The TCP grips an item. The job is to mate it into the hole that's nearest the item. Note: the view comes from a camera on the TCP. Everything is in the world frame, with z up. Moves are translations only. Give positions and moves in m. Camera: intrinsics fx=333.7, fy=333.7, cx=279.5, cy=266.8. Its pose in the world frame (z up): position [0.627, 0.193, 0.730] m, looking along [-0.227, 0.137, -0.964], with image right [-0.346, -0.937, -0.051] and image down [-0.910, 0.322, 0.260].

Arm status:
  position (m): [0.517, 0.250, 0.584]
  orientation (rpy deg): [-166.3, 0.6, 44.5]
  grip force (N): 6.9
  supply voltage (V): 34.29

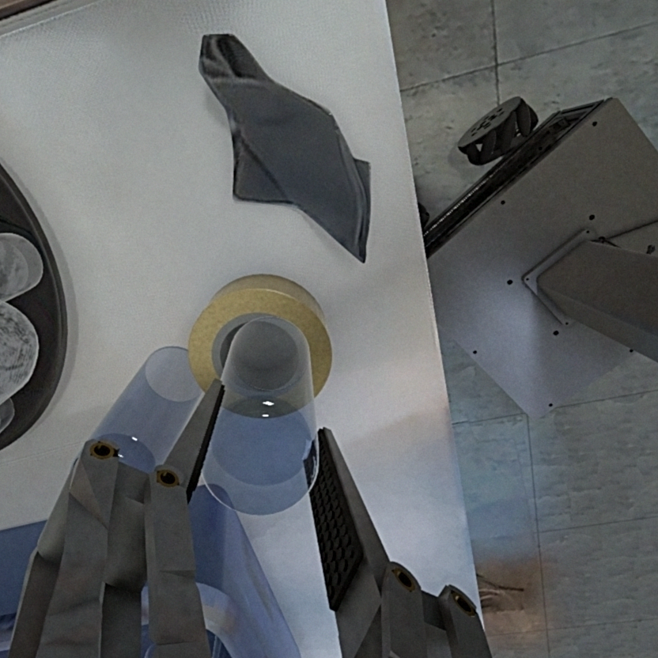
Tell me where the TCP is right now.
[0.517, 0.250, 0.584]
